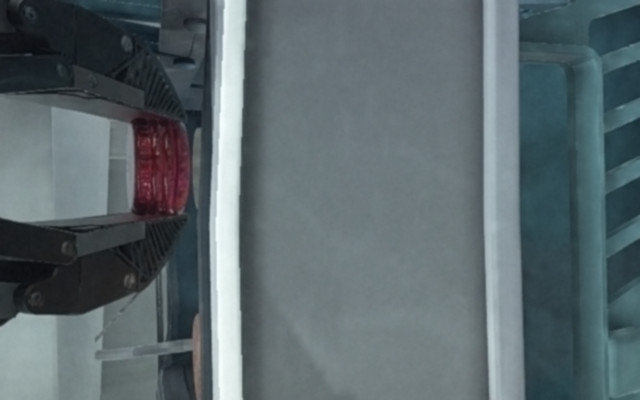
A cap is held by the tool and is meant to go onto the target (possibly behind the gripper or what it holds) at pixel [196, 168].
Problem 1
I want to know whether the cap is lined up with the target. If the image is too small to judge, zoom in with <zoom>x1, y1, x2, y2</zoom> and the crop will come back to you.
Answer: <zoom>70, 70, 240, 240</zoom>
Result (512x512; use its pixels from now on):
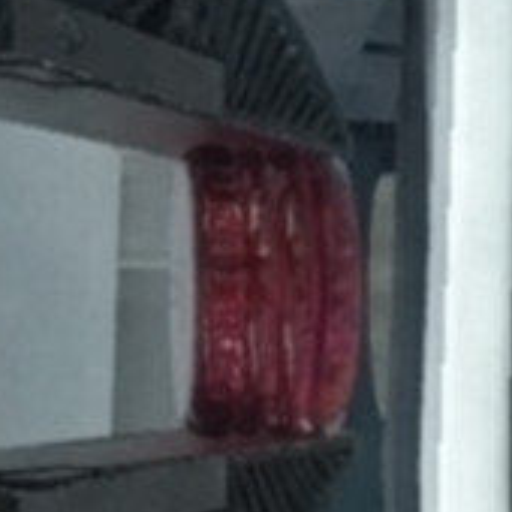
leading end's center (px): (334, 295)
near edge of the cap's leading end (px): (367, 296)
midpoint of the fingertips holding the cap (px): (271, 294)
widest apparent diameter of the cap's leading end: 284 px
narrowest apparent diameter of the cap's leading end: 61 px
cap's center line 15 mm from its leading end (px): (214, 292)
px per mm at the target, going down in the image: 7.3
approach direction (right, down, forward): [0.93, -0.02, 0.38]
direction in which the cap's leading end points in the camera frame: [0.87, -0.01, 0.49]
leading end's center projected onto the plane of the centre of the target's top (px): (381, 296)
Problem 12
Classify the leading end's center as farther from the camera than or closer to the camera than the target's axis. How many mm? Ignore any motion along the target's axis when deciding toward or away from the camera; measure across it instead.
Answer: Unclear from this view: somewhere between 10 mm closer and 5 mm farther. I'd look again from closer, or from another side.
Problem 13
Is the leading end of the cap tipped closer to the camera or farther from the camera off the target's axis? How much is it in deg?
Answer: farther, 7°
